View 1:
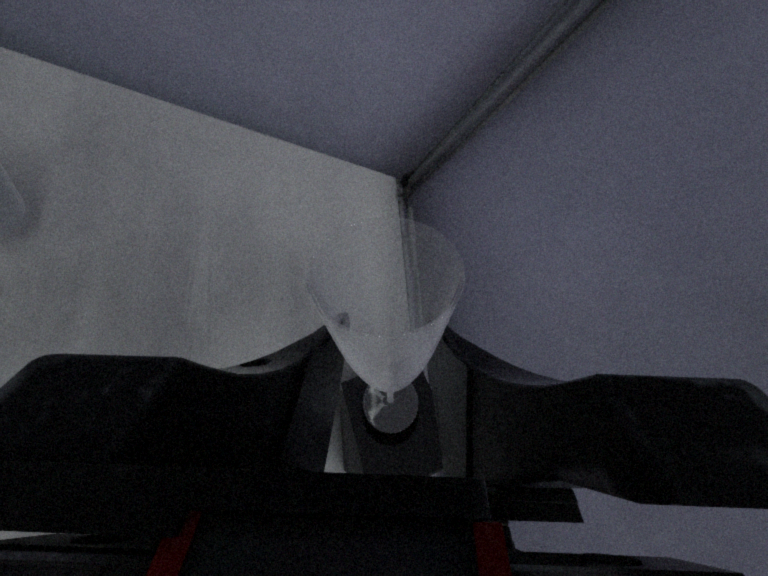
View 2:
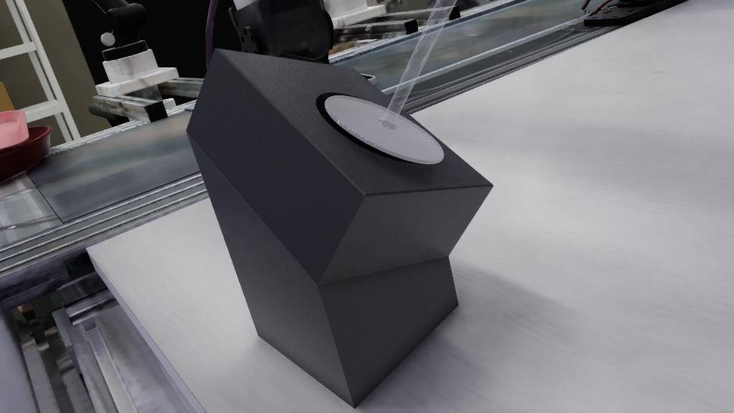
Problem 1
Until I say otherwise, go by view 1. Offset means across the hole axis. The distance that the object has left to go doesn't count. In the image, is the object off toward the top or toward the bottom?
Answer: Top

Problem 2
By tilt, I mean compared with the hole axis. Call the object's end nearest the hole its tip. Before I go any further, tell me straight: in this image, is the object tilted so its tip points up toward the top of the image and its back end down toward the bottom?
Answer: Yes

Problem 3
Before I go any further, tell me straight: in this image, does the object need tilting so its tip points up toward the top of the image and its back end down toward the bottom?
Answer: No
